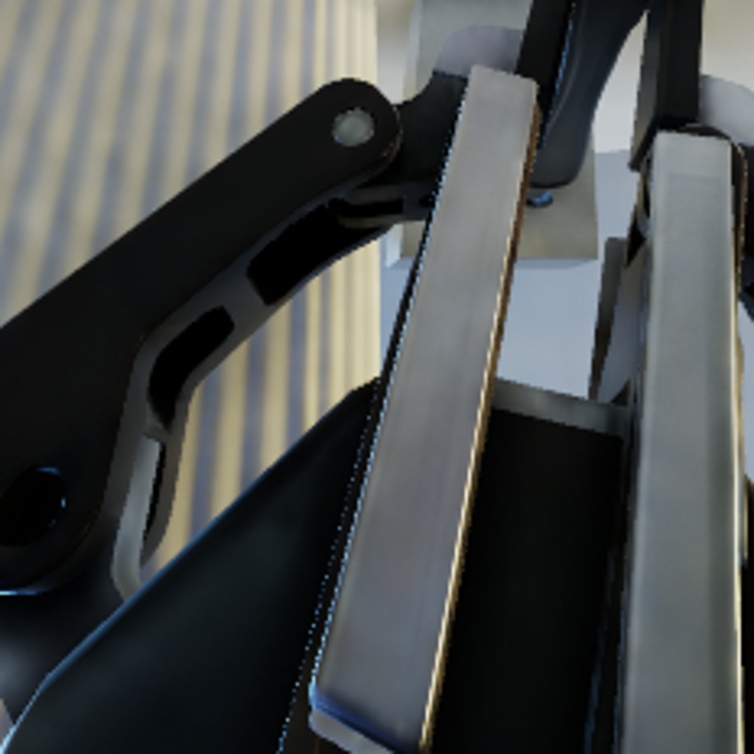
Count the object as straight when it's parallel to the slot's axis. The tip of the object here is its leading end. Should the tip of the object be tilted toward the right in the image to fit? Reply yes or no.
no
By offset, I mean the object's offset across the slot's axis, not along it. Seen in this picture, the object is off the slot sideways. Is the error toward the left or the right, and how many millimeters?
Toward the right, 4.3 mm
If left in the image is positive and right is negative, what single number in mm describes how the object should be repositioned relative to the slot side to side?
+4.3 mm
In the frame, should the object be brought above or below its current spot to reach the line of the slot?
Below
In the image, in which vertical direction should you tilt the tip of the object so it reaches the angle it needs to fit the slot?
Up
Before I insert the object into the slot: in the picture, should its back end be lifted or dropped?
Dropped
